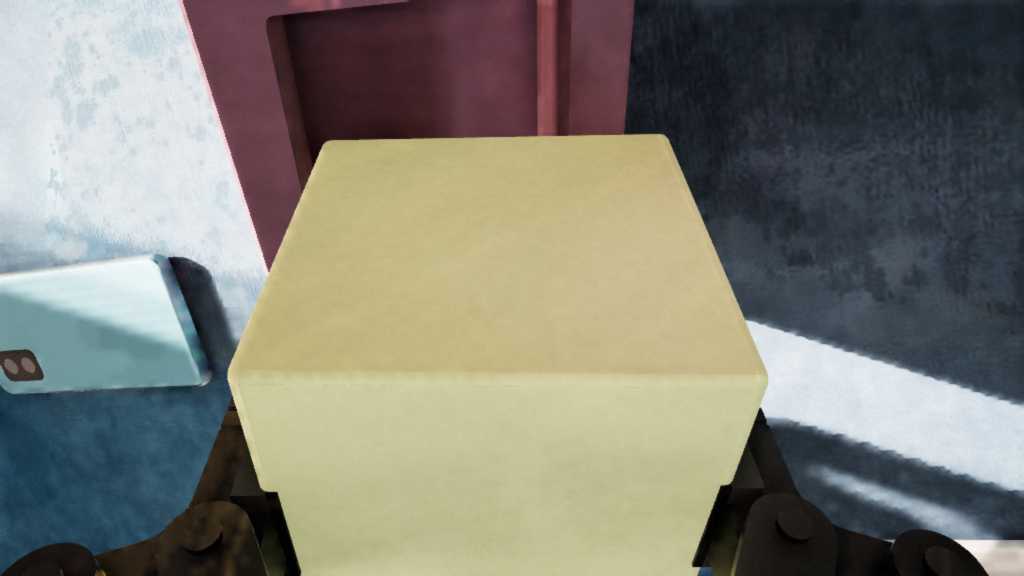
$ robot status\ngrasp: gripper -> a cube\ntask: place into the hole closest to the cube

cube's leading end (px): (492, 273)
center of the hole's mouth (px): (434, 147)
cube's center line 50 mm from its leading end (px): (497, 438)
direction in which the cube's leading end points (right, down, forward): [-0.04, -0.62, 0.79]
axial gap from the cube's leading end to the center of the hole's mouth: 37.7 mm
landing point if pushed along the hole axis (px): (467, 196)
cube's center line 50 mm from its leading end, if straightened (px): (541, 432)

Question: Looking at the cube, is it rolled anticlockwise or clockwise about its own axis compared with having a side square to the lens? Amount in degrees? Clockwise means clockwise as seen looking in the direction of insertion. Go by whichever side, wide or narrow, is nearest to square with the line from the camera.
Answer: clockwise, 1°

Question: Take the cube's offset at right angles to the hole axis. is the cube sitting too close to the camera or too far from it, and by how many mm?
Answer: too far from the camera, 17.5 mm

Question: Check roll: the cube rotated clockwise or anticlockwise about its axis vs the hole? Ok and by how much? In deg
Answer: clockwise, 3°

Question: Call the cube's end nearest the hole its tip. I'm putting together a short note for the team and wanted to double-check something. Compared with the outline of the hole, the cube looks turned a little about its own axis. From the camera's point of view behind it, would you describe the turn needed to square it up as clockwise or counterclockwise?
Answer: Counterclockwise

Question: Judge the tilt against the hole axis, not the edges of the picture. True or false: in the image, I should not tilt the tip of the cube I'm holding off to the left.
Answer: False

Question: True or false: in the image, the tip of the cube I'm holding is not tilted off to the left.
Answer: True
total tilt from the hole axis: 10°
